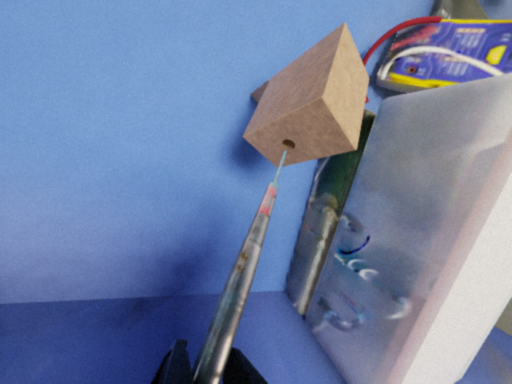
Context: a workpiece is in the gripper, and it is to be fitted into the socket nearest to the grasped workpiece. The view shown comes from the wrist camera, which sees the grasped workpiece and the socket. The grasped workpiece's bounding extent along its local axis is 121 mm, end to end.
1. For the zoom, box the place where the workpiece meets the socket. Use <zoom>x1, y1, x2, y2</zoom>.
<zoom>250, 110, 350, 210</zoom>
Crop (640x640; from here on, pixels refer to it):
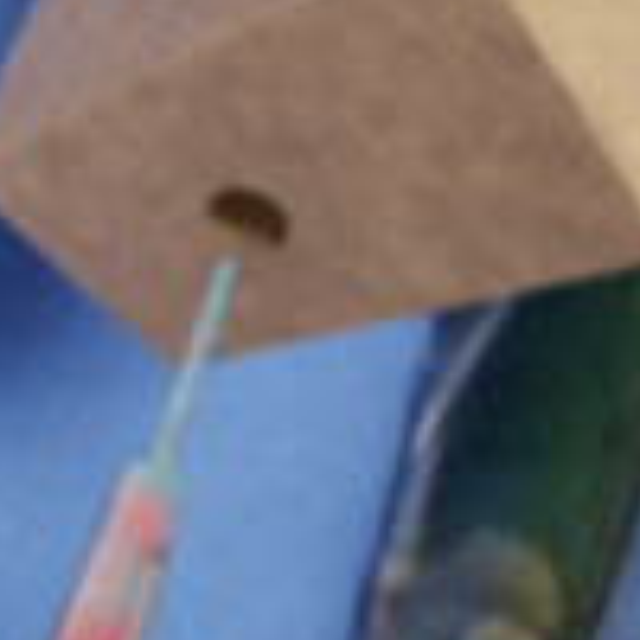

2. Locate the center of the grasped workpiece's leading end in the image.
x=229, y=264

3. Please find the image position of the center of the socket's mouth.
x=248, y=218

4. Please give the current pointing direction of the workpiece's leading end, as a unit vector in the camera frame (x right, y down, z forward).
[0.34, -0.86, 0.37]

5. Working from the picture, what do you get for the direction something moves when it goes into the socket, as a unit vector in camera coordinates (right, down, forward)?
[0.34, -0.87, 0.36]

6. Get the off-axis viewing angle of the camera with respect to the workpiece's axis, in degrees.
53 degrees

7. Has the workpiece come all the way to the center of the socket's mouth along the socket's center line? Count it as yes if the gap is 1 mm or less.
No

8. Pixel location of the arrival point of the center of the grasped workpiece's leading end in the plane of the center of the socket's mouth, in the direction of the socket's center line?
x=254, y=195

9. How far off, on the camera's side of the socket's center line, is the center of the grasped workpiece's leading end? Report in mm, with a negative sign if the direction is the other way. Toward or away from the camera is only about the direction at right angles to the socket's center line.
2.8

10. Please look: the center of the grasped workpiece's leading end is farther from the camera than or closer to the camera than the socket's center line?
Closer
